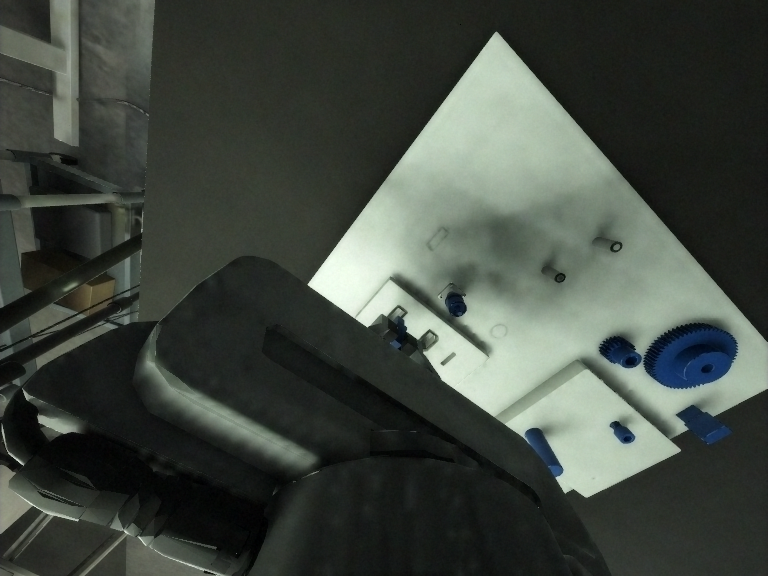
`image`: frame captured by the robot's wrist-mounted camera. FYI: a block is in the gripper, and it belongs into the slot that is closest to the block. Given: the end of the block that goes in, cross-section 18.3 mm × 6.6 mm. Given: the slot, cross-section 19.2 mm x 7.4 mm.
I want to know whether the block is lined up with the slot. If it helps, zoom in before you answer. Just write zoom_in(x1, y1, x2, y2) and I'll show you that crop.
zoom_in(330, 270, 430, 370)
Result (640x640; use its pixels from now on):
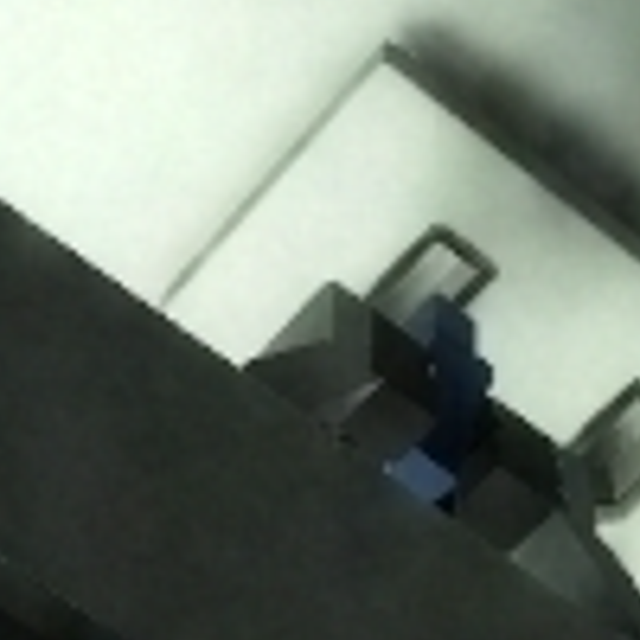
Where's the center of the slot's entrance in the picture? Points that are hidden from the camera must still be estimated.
(412, 305)
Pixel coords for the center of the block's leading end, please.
(408, 351)
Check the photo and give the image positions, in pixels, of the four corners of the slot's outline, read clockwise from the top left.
(437, 240), (479, 272), (388, 367), (346, 336)
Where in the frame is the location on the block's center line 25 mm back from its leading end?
(400, 477)
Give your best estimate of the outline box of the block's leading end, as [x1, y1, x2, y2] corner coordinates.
[342, 290, 477, 410]
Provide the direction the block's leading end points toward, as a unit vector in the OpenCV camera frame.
[0.07, -0.43, 0.90]
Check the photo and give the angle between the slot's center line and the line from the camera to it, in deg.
28.5°
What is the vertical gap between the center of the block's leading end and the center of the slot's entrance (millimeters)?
16.1 mm
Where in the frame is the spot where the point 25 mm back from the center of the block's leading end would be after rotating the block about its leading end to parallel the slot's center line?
(403, 465)
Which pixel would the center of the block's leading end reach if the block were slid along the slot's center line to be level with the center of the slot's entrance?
(411, 290)
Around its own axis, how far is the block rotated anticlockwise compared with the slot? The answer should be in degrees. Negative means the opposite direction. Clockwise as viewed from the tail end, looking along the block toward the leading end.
-1.1
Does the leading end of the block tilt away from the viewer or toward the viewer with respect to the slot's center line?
Toward
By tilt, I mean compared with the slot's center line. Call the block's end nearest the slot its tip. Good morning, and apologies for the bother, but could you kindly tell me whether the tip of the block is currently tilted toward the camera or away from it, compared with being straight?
Toward
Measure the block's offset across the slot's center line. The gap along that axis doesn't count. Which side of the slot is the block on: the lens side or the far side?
the lens side
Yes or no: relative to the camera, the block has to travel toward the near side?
No
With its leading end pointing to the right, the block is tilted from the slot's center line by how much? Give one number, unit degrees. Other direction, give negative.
0.8
